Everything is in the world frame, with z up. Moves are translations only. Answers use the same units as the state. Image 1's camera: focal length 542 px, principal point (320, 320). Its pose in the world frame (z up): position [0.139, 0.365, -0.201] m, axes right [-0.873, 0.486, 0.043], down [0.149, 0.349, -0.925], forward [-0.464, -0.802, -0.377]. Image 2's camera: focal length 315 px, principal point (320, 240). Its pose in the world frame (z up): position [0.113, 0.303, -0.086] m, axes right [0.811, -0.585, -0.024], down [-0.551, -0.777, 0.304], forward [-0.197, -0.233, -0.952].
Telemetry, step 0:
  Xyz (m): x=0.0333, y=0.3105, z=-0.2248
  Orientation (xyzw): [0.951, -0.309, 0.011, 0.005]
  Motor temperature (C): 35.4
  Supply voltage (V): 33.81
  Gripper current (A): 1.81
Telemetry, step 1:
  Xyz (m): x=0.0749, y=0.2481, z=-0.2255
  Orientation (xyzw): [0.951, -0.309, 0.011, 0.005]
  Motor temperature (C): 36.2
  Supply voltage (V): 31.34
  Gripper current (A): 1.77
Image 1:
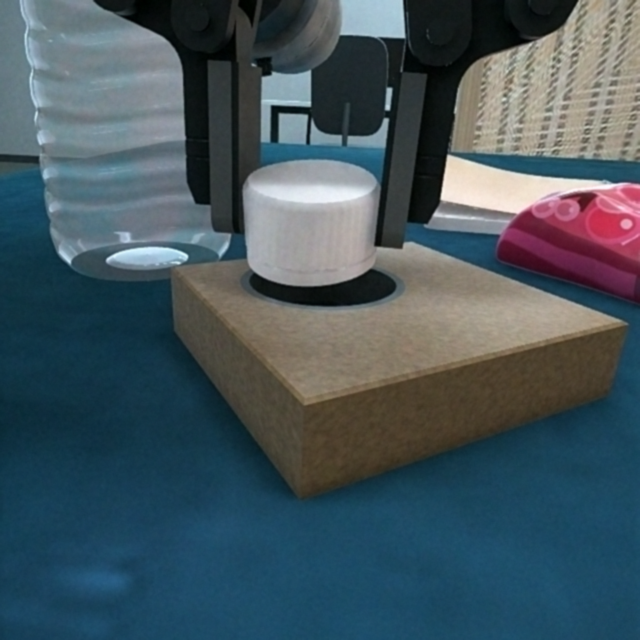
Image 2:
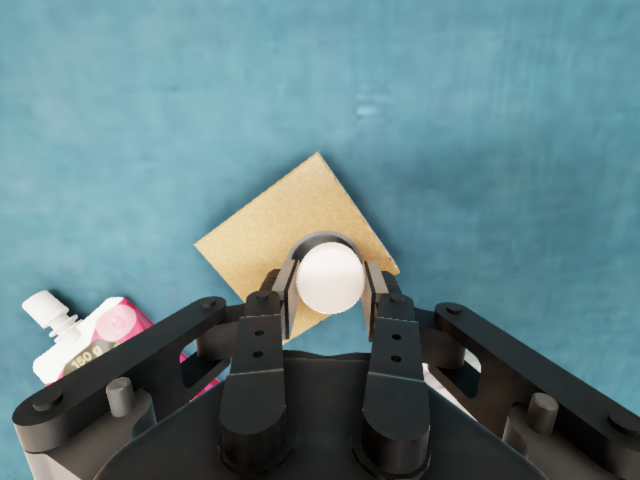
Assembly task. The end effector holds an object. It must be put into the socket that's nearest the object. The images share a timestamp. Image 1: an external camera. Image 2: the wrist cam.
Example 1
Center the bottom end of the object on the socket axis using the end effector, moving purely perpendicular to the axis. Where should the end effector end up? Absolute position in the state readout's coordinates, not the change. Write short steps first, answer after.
Now at x=0.0749, y=0.2481, z=-0.2255
Move by x=-0.0025, y=0.0022, z=0.0000
x: 0.0749 - 0.0025 = 0.0724
y: 0.2481 + 0.0022 = 0.2503
z: -0.2255 + 0.0000 = -0.2255
Answer: x=0.0724, y=0.2503, z=-0.2255

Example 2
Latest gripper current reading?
1.77 A

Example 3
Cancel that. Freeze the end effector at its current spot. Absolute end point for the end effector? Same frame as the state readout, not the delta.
x=0.0749, y=0.2481, z=-0.2255
